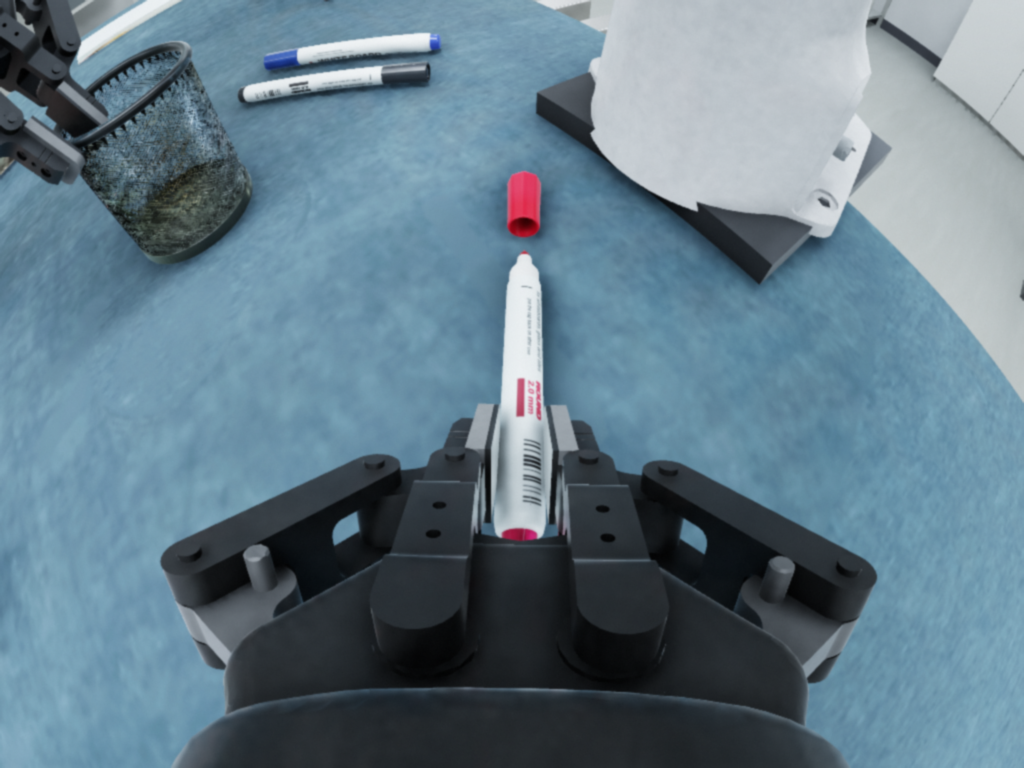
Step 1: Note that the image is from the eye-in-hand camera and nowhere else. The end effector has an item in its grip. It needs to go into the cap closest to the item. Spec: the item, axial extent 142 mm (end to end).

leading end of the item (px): (524,251)
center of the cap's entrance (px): (523,227)
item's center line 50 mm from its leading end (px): (523,326)
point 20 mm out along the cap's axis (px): (522,259)
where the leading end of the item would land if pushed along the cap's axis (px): (524,231)
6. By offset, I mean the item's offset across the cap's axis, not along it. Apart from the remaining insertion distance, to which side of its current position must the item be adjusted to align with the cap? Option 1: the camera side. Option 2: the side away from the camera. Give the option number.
1
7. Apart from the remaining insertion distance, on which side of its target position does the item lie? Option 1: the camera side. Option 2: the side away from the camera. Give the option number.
2
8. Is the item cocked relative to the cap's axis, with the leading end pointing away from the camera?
yes
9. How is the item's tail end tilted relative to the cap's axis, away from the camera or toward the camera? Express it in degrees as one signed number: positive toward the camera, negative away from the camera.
14
